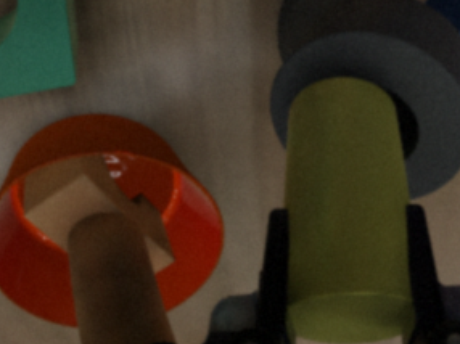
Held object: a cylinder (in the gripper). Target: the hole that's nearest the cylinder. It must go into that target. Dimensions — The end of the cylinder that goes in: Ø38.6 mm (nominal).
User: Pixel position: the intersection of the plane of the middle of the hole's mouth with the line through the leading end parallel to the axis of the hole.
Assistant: x=348, y=106
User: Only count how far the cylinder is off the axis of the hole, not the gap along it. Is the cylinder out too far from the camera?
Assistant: No
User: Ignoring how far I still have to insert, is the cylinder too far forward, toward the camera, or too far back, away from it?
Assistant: It's too far forward.
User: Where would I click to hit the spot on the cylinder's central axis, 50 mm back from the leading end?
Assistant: x=347, y=242
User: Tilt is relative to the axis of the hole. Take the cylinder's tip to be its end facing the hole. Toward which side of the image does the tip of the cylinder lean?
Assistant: Left
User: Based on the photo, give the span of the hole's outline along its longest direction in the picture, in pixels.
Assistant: 105 px
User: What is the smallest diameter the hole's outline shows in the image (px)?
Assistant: 82 px
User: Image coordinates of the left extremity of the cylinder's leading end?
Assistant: x=289, y=107
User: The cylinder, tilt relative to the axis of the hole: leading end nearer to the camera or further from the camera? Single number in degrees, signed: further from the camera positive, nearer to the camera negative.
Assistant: -4
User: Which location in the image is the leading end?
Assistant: x=342, y=117
